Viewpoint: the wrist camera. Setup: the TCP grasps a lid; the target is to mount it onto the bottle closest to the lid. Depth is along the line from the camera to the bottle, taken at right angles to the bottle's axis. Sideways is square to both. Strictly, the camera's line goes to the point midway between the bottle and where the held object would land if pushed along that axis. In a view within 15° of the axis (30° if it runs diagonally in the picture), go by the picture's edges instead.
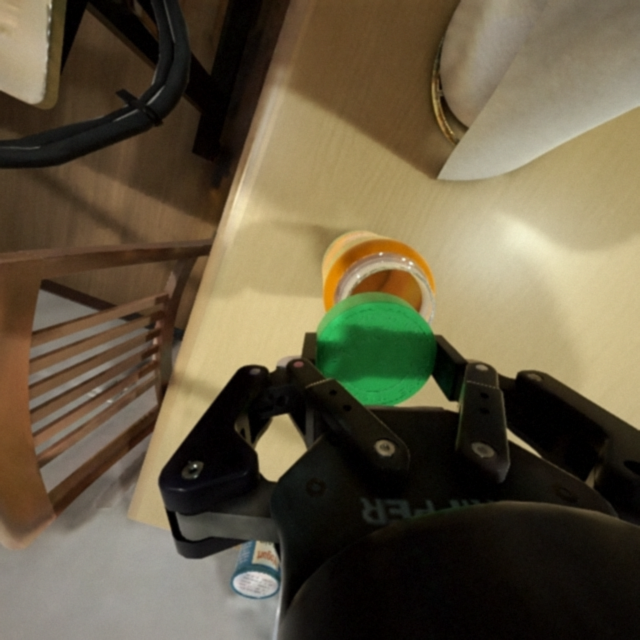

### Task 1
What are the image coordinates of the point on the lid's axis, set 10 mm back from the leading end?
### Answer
(372, 353)

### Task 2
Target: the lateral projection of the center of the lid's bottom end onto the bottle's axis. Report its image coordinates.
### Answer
(396, 322)

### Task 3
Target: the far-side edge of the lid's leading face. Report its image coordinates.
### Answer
(392, 386)

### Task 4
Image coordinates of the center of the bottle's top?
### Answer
(388, 312)

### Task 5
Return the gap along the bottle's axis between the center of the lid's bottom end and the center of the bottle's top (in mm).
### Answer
18

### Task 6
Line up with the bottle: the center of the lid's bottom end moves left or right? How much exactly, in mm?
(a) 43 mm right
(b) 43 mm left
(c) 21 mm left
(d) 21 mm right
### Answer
d

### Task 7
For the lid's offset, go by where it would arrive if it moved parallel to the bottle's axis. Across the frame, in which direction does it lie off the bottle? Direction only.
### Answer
left

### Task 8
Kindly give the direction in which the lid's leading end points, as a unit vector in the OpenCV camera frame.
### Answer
[0.00, -0.37, 0.93]

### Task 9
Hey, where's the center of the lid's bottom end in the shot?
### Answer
(369, 346)

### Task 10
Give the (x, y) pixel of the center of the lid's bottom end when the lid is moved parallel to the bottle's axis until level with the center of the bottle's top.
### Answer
(365, 334)

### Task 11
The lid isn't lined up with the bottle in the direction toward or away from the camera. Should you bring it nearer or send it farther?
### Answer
Nearer

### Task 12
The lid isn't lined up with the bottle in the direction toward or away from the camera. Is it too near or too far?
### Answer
Too far
